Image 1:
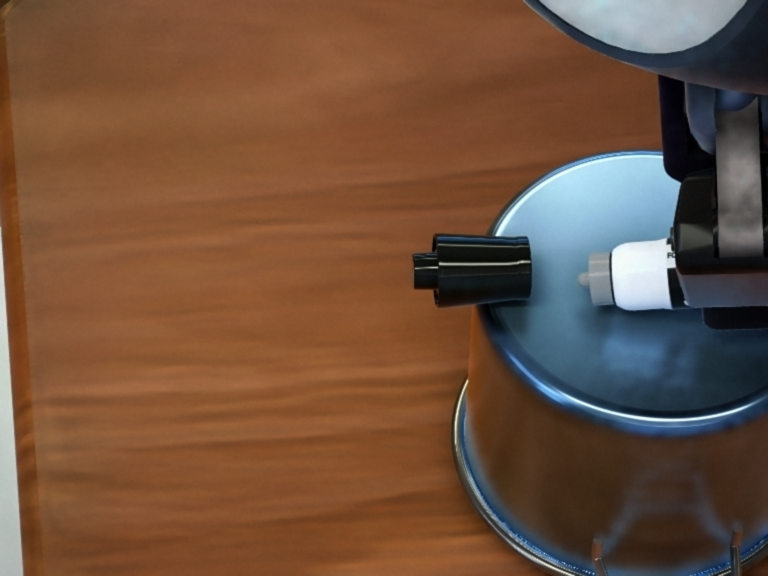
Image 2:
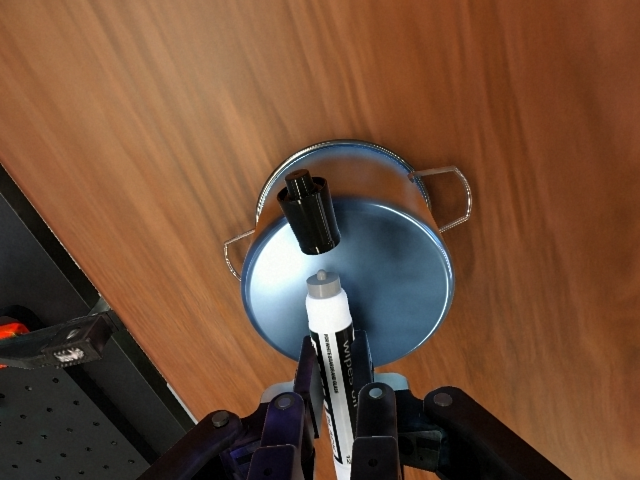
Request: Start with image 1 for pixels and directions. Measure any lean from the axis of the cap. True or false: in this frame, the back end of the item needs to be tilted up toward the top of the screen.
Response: False

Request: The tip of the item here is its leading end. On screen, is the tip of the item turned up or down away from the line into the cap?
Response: down

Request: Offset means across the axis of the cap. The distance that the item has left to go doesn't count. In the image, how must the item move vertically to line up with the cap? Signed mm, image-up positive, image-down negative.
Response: +3.6 mm

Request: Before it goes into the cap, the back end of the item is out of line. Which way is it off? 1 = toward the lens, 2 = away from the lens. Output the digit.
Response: 1

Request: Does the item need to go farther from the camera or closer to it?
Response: Farther from the camera, by 1.3 mm.

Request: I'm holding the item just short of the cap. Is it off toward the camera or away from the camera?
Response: It's off toward the camera.

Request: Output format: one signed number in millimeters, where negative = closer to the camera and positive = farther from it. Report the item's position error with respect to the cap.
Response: -1.3
